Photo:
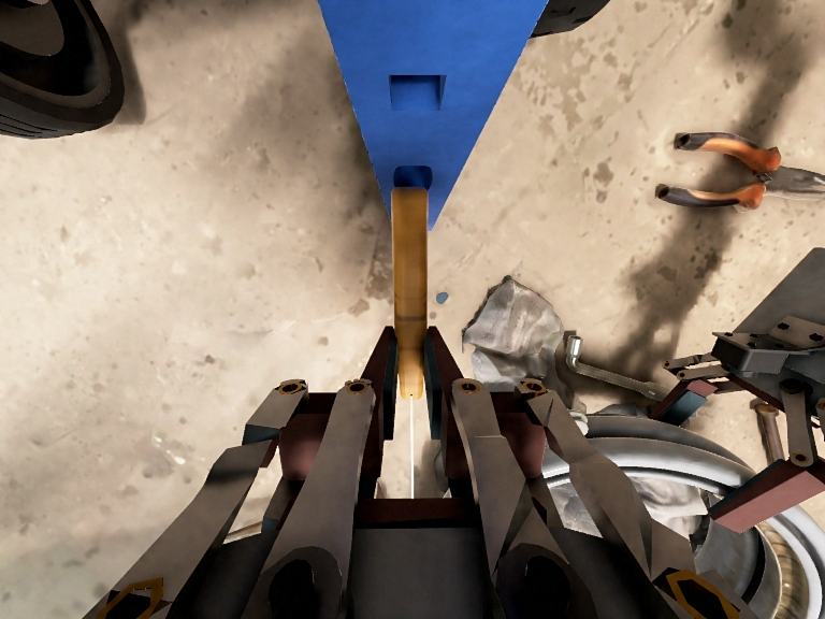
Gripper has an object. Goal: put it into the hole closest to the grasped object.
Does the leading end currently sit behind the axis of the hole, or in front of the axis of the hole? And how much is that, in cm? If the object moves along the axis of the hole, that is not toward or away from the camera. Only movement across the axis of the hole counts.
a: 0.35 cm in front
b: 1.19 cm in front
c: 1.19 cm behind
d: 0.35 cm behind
a

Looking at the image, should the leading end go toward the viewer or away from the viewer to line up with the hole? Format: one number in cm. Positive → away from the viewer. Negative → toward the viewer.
0.35

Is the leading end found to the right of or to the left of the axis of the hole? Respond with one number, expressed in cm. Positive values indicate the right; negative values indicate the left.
-0.16

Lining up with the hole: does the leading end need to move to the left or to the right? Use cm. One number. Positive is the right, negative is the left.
0.16

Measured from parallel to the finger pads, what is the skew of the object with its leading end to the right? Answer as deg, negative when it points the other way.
-0.7

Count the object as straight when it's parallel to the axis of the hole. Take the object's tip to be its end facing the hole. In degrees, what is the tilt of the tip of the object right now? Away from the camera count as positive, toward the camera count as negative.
-6.4°
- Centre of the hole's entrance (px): (412, 182)
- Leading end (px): (409, 189)
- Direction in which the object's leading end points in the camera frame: [-0.01, -0.97, -0.24]
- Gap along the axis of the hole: 0.42 cm
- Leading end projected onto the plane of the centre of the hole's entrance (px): (409, 179)
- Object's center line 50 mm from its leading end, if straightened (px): (410, 297)
